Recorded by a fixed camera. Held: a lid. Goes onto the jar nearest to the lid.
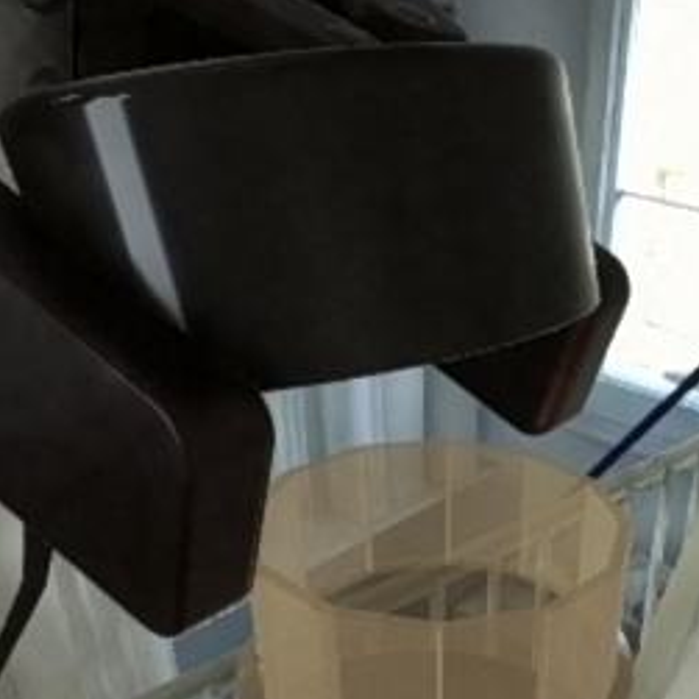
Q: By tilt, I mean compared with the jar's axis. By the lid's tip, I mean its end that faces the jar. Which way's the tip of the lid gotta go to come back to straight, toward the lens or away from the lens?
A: Away

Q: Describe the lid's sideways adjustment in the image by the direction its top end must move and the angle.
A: Right, 12°

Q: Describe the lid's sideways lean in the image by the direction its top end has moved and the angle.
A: Left, 12°

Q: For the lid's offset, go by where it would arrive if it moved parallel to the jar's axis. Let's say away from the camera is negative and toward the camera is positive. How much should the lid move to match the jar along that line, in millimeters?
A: +3.5 mm

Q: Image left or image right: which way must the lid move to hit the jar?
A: Image right
